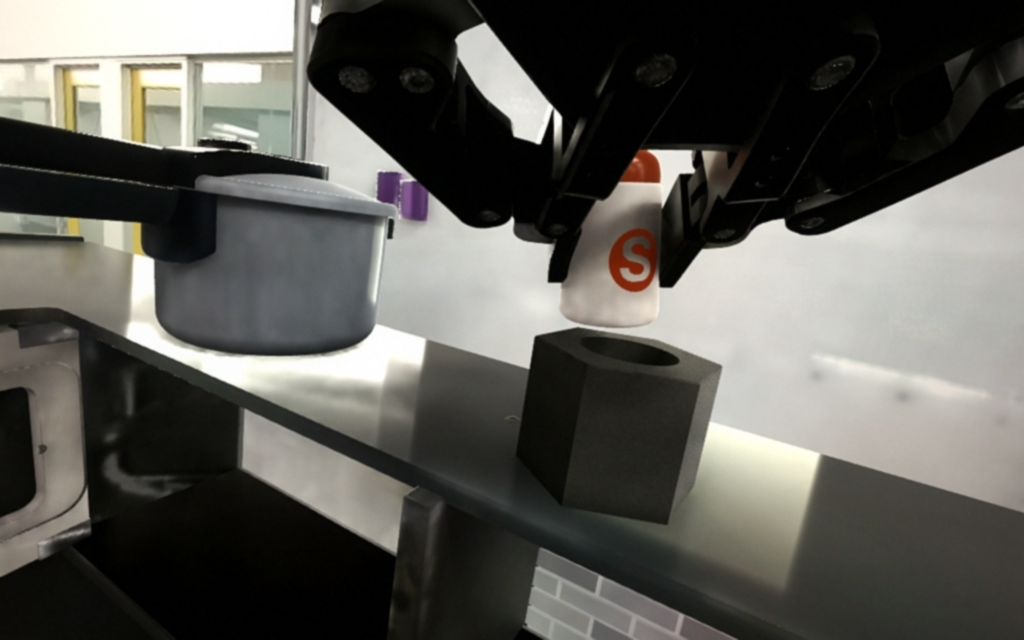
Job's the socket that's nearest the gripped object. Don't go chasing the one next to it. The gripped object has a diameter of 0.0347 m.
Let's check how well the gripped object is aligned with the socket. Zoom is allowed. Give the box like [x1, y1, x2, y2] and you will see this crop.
[440, 110, 720, 390]
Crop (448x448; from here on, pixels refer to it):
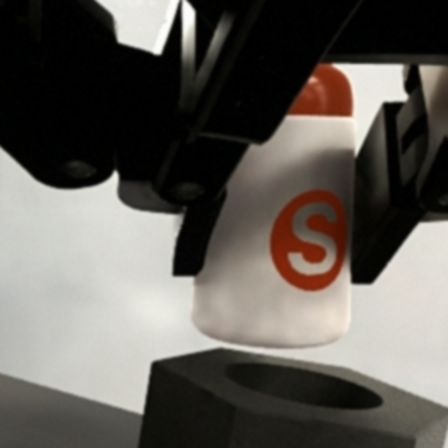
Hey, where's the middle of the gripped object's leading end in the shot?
[267, 332]
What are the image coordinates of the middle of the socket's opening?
[300, 384]
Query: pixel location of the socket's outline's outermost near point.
[299, 402]
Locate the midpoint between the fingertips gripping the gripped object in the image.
[269, 238]
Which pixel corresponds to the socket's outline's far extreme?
[301, 368]
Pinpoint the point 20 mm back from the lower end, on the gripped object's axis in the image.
[273, 243]
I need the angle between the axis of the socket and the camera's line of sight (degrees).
78
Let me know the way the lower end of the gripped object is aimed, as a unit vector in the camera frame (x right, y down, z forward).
[-0.01, 0.97, 0.25]
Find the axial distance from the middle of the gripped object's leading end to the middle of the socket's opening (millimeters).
10.7
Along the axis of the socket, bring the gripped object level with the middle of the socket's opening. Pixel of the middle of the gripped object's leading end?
[258, 378]
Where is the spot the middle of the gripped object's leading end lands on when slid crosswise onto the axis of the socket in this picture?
[310, 338]
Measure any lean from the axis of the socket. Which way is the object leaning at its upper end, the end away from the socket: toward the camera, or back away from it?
Toward the camera
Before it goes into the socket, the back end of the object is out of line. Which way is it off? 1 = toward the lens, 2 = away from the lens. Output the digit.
1
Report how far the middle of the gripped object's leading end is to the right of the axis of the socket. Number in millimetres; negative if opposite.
-9.4
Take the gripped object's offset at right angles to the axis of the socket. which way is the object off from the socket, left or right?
left
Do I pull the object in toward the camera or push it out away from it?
Push it out away from the camera, 2.8 mm.
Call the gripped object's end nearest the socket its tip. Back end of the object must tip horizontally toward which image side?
Right
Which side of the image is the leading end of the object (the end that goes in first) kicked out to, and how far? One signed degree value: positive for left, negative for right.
-7°
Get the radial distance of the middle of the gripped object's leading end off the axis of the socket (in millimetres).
9.8
